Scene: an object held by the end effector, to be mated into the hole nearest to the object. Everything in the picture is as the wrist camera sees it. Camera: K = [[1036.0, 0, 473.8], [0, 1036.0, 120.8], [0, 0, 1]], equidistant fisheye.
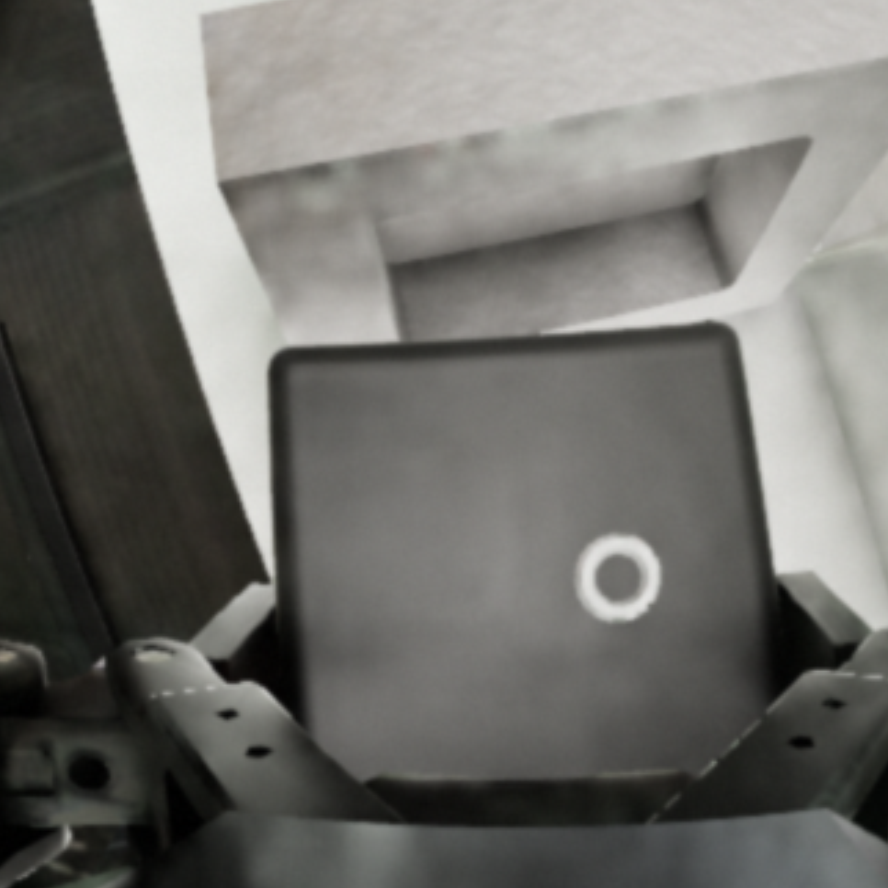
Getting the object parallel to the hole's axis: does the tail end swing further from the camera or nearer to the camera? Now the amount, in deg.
2° nearer

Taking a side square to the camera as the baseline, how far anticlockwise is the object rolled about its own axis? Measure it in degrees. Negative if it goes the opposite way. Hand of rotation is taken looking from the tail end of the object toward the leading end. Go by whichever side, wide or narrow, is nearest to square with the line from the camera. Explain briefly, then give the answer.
Across its leading end, its midline runs from [278, 393] to [681, 368]
Square to the camera, that would run from [282, 401] to [691, 359]
So it's rolled about 11° clockwise
Answer: -11

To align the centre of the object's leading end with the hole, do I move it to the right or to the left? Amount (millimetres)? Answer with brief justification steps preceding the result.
Leading end at [487, 383], hole at [586, 264]
Gap along the axis ≈ 17.6 mm
Pushed straight in, it lands at [466, 295]
Its miss has a component of 124.2 px to the left
Scale that way ≈ 5.35 px/mm
Offset = 124.2 / 5.35 = 23.2 mm
Answer: 23.2 mm right

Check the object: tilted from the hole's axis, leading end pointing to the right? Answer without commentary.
yes

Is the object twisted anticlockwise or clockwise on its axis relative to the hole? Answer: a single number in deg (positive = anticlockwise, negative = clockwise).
-7
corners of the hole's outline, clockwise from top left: [367, 222], [833, 129], [729, 289], [391, 363]
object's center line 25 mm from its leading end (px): [501, 519]
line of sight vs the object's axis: 78°
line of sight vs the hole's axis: 70°
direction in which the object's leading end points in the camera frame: [-0.10, -0.89, 0.45]
